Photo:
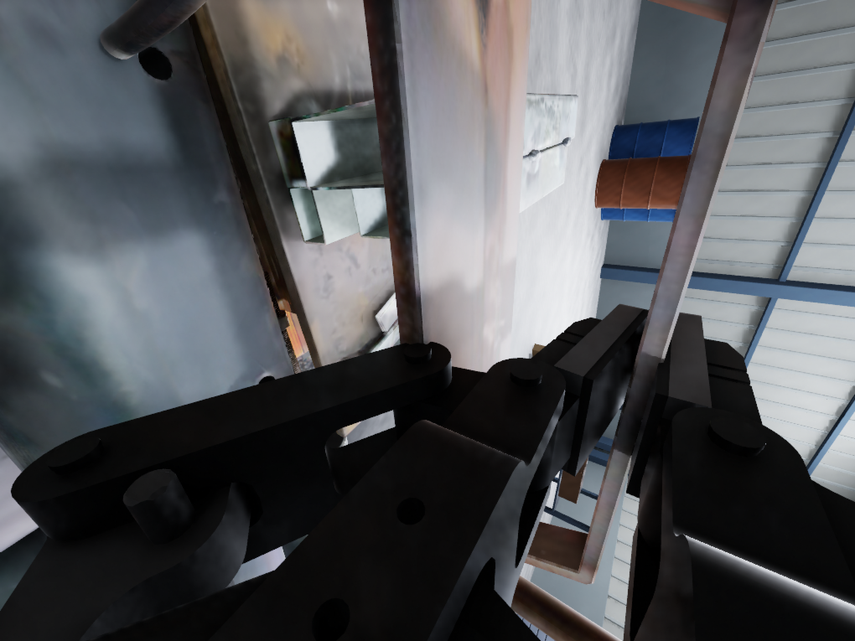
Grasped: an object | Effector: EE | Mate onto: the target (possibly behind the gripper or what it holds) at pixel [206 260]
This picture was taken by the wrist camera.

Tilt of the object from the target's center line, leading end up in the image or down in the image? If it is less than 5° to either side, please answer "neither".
neither
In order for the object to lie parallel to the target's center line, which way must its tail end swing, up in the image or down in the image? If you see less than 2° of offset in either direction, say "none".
none
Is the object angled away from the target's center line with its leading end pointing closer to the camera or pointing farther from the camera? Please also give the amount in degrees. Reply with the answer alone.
Farther, 1°
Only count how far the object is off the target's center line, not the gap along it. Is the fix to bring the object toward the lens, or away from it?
Away from the lens, 14.3 mm.
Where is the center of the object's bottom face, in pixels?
(187, 261)
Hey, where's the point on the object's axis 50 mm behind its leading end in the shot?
(234, 273)
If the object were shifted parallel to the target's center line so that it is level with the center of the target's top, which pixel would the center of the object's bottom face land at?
(178, 259)
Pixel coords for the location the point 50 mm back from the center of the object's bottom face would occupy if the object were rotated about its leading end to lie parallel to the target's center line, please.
(235, 272)
